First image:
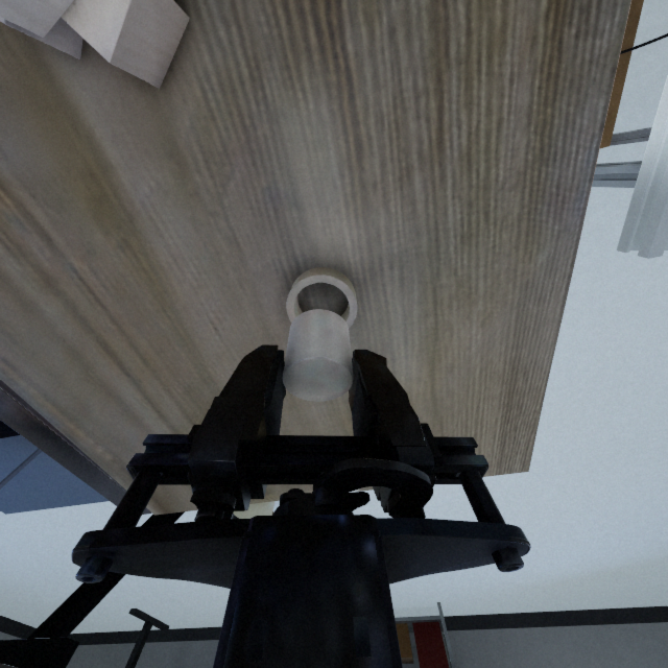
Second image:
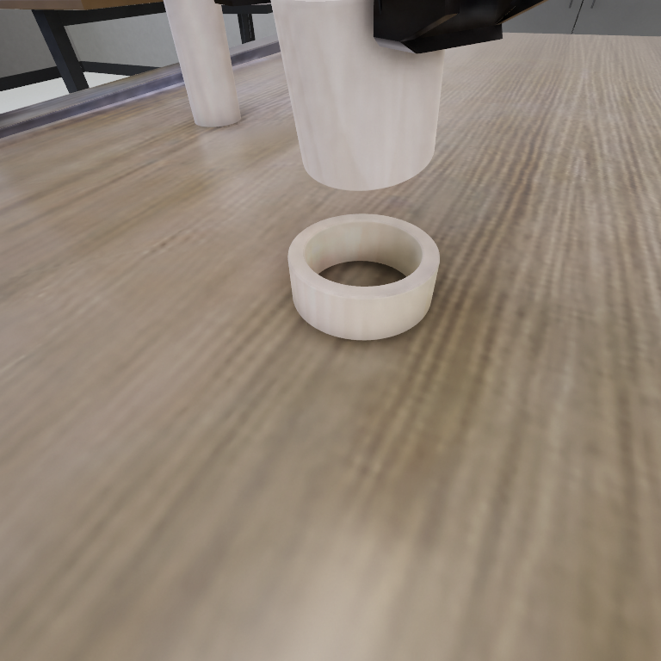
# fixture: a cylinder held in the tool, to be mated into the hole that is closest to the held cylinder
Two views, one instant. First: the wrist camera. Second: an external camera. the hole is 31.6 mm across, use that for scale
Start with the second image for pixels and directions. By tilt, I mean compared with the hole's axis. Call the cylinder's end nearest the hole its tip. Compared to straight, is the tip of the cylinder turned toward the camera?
No
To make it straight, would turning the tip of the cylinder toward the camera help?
Yes
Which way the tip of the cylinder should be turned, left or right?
It should be turned to the left.
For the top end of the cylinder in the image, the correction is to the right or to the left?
right
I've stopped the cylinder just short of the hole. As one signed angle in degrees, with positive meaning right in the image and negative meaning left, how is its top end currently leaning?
-5°
